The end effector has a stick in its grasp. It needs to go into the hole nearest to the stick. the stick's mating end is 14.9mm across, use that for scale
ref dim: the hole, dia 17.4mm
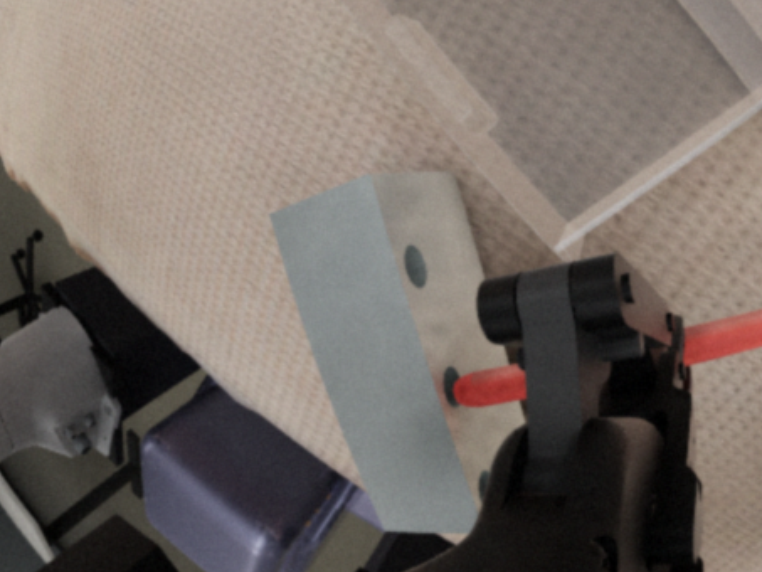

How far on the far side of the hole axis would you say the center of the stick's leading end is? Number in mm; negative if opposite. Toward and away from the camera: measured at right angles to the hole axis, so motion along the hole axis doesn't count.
1.5

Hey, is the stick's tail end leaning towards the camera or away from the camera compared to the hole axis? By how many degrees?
1° away

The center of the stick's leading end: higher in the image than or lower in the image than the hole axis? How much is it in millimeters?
2.5 mm lower

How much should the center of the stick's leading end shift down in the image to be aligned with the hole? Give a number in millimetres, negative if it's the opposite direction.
-2.5

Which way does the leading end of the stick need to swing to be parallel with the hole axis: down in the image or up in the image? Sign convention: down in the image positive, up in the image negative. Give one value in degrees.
-1

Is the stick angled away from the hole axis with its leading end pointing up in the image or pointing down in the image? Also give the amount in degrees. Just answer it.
1° down

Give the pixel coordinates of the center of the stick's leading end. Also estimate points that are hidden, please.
[458, 392]

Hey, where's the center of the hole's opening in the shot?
[453, 387]

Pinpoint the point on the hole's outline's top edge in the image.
[450, 366]

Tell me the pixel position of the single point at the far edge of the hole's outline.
[462, 386]

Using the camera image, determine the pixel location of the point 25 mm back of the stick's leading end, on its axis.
[515, 383]

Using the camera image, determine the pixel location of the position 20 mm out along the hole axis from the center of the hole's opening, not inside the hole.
[498, 380]

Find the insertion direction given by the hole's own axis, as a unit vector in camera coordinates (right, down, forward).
[-0.90, 0.22, 0.37]

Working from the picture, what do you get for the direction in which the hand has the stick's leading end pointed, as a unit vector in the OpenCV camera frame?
[-0.91, 0.23, 0.35]

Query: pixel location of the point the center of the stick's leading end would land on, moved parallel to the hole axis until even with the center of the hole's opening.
[455, 392]

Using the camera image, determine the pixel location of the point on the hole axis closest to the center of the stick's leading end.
[455, 386]
